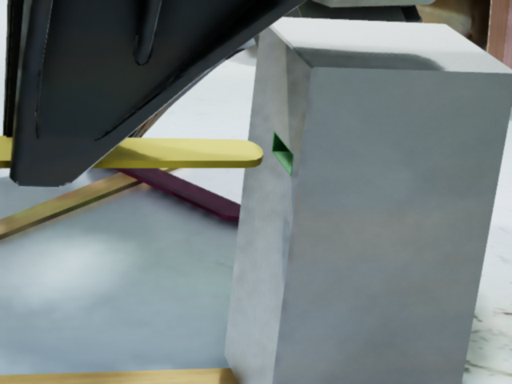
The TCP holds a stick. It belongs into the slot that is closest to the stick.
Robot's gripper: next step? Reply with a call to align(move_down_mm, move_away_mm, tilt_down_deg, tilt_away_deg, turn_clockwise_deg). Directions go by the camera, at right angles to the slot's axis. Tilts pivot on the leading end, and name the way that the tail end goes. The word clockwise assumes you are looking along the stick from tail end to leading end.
align(-0.1, 0.0, 0, 1, -4)
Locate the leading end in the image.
(261, 153)
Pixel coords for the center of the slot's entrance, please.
(282, 153)
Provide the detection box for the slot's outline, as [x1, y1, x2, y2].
[272, 132, 292, 174]
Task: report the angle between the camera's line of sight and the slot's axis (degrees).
73
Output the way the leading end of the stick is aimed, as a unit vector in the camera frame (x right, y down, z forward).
[0.96, 0.00, 0.29]
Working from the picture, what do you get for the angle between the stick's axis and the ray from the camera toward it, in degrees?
73
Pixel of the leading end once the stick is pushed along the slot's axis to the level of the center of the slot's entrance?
(282, 153)
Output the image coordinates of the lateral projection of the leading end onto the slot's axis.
(261, 152)
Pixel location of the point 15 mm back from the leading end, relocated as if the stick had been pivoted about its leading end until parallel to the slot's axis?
(196, 152)
